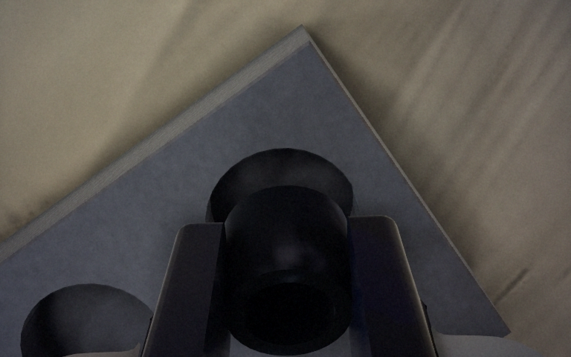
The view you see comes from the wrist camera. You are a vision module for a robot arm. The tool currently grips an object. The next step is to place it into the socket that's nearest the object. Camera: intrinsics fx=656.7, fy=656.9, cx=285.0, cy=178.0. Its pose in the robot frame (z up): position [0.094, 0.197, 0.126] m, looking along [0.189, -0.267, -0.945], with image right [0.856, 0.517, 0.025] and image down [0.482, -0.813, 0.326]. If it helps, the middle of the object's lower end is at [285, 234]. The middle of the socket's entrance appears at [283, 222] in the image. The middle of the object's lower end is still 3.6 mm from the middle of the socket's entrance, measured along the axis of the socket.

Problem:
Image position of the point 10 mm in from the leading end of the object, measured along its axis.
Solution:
[287, 279]
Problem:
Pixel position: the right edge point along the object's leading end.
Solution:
[348, 231]
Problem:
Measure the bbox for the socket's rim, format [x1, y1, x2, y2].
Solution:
[205, 148, 360, 291]
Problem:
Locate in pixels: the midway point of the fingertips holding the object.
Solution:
[287, 281]
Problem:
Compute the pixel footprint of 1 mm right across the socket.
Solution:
6.0
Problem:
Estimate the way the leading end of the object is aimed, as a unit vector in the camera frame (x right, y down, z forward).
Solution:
[-0.02, -0.60, 0.80]
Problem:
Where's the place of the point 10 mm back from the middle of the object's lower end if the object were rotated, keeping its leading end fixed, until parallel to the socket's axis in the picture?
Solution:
[287, 262]
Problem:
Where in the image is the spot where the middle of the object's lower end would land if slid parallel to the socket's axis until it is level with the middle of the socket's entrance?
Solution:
[285, 225]
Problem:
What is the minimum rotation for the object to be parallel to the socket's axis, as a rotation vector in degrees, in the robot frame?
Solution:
[-15, -9, 0]
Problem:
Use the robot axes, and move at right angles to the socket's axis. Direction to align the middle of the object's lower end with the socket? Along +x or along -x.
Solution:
-x
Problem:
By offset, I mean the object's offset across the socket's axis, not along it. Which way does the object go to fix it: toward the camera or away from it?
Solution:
Toward the camera, 1 mm.
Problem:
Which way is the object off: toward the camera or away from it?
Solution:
Away from the camera, 1 mm.
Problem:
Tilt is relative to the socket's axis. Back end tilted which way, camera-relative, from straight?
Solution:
Away from the camera.
